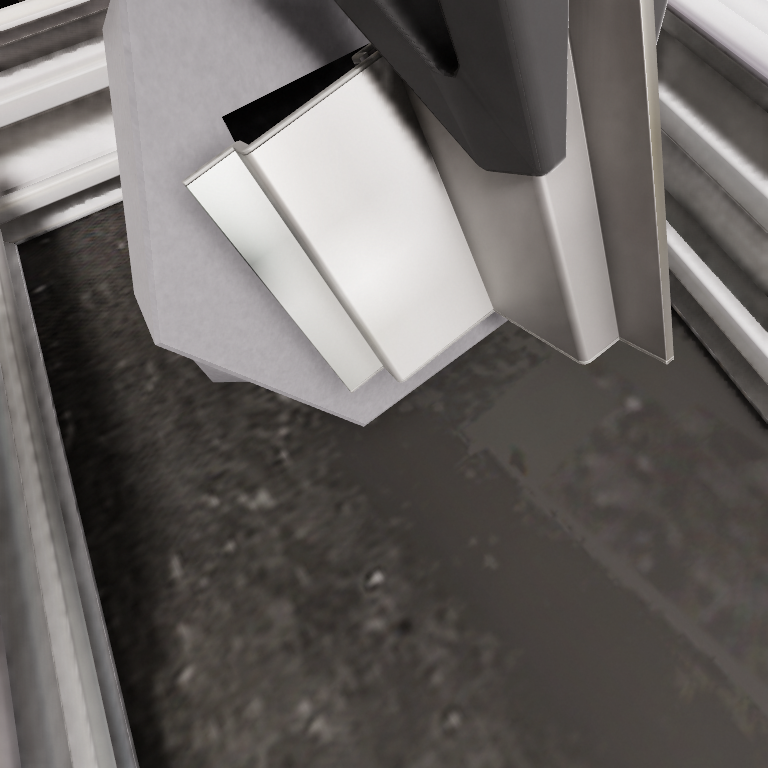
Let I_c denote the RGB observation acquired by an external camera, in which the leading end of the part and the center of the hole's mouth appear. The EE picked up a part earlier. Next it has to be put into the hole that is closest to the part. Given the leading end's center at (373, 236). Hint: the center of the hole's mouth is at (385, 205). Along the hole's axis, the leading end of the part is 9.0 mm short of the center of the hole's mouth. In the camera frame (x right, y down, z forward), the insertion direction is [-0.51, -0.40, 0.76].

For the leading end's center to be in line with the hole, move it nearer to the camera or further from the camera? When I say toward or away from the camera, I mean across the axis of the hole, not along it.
further
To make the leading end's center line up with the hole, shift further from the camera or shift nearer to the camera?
further
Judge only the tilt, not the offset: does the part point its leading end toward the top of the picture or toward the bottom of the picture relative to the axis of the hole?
up
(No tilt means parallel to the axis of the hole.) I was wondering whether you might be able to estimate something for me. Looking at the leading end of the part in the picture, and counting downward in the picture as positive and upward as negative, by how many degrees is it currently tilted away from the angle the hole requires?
-6°
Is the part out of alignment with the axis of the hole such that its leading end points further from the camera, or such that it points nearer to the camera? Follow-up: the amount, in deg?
further, 4°
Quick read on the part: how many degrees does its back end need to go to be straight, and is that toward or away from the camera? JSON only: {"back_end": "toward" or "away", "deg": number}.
{"back_end": "away", "deg": 4}
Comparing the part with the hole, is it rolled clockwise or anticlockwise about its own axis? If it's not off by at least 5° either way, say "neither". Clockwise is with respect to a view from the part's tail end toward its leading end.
anticlockwise
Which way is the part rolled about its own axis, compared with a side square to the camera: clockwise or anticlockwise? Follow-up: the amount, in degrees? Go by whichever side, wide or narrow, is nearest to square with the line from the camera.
clockwise, 27°
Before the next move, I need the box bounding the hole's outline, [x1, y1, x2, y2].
[221, 11, 490, 361]
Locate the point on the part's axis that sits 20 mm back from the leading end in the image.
(420, 264)
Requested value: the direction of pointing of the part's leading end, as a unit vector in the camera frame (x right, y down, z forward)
[-0.43, -0.49, 0.76]
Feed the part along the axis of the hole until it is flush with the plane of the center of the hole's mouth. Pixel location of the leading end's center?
(353, 229)
